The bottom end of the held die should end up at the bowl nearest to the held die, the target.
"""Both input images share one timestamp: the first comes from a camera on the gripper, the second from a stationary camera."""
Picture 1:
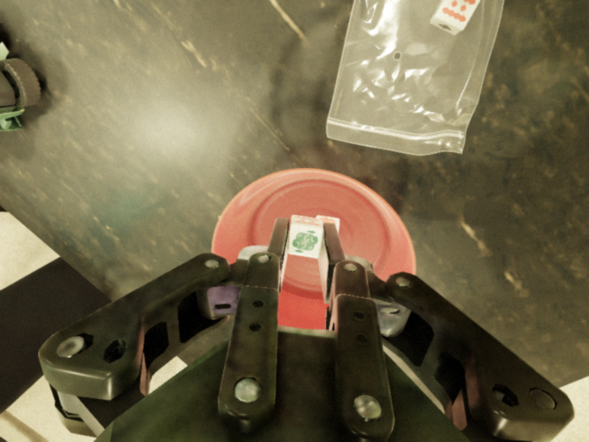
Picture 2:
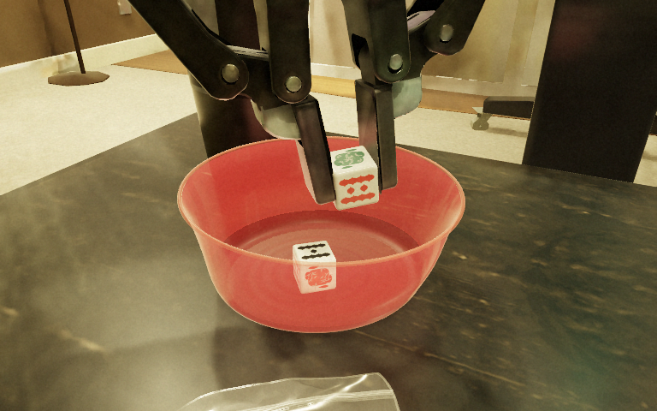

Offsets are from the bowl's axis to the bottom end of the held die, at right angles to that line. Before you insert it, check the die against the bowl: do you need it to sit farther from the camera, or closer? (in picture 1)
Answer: Farther

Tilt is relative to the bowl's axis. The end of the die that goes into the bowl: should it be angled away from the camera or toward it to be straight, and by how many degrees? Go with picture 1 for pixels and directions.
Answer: Toward the camera, 7.7°

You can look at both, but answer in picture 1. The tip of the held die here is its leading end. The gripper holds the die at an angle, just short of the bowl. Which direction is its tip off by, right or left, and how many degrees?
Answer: Left, 7.0 degrees

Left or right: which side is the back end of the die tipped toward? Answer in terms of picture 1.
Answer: Right

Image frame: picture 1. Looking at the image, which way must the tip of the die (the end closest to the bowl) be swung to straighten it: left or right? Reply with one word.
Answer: right

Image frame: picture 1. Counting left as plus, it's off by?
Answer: 8 mm

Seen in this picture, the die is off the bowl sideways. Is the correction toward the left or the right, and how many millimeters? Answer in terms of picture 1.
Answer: Toward the right, 8 mm
